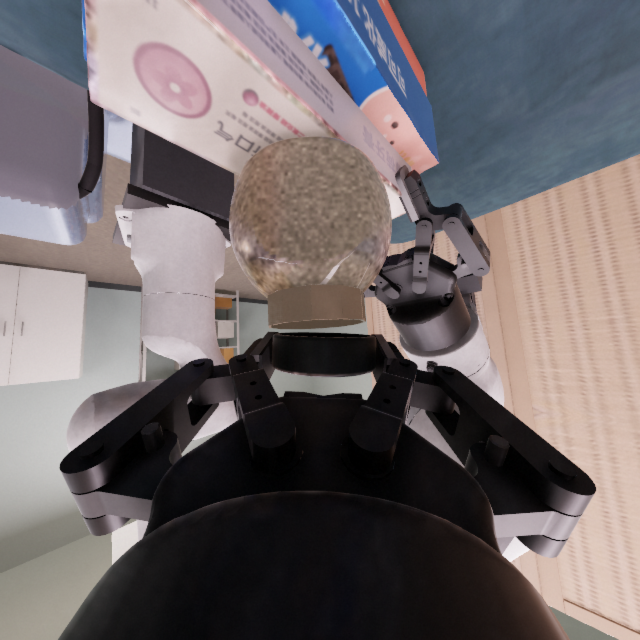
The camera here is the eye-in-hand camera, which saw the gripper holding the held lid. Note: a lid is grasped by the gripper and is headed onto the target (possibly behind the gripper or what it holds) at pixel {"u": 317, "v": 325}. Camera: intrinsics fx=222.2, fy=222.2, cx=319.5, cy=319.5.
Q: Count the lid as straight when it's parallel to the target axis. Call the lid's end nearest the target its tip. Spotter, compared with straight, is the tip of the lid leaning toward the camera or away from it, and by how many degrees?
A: Toward the camera, 5.5°
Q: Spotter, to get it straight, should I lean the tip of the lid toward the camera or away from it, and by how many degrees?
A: Away from the camera, 5.5°
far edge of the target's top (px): [318, 328]
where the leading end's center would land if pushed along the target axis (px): [323, 326]
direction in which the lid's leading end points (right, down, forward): [0.02, -1.00, 0.02]
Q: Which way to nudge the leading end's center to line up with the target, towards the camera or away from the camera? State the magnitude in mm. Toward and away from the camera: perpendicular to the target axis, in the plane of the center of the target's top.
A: Hard to tell from this view: probably between 25 mm towards and 2 mm away. I'd look again from closer, or from another side.
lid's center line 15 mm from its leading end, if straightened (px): [325, 357]
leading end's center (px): [324, 334]
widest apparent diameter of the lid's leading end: 103 px
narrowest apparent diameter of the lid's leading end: 5 px
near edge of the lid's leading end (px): [324, 337]
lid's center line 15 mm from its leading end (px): [323, 357]
